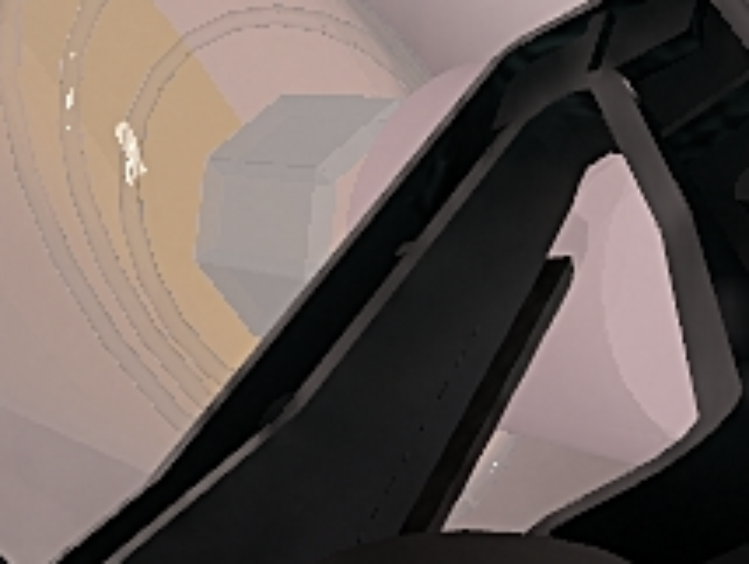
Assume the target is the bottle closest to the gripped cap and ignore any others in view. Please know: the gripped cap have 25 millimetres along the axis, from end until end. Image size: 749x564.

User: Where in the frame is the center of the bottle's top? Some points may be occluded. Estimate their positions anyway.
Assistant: (434, 234)

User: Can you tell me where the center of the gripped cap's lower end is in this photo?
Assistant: (502, 240)

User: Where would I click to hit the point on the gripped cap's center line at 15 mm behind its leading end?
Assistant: (659, 261)

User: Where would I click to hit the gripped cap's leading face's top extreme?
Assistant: (526, 59)

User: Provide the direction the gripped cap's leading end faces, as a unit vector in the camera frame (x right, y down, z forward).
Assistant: [-0.61, -0.02, 0.80]

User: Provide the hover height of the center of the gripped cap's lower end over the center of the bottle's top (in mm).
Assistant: 4.2 mm

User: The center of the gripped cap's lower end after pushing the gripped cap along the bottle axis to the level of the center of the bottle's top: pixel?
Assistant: (473, 237)

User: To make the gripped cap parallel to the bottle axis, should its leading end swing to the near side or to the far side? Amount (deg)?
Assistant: far side, 10°

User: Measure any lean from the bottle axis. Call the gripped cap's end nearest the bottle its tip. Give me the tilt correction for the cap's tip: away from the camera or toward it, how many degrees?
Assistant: Away from the camera, 10°

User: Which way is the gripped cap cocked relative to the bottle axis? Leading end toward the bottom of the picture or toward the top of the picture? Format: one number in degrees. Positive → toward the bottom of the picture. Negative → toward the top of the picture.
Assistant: 0

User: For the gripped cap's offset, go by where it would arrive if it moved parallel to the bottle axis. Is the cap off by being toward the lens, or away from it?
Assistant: Away from the lens, 2.5 mm.

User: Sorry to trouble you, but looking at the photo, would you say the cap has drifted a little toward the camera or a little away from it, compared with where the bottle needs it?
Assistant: away
